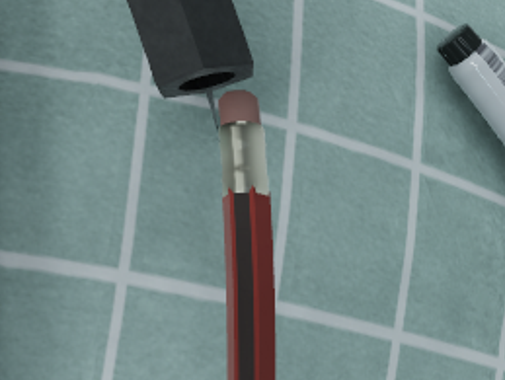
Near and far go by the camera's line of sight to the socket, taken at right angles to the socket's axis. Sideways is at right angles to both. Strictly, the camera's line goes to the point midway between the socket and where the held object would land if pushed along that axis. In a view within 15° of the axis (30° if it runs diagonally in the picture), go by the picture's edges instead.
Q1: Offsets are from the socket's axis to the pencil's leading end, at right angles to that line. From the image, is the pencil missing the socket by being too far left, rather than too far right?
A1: No
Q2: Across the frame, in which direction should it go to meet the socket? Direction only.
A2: left
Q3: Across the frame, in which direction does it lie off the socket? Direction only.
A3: right
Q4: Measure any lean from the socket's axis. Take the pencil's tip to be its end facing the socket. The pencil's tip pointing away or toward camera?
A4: away
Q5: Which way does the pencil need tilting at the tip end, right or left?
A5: Left
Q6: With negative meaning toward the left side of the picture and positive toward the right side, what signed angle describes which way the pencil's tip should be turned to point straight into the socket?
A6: -11°
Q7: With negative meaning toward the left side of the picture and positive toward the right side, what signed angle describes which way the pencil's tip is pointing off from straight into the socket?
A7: +11°
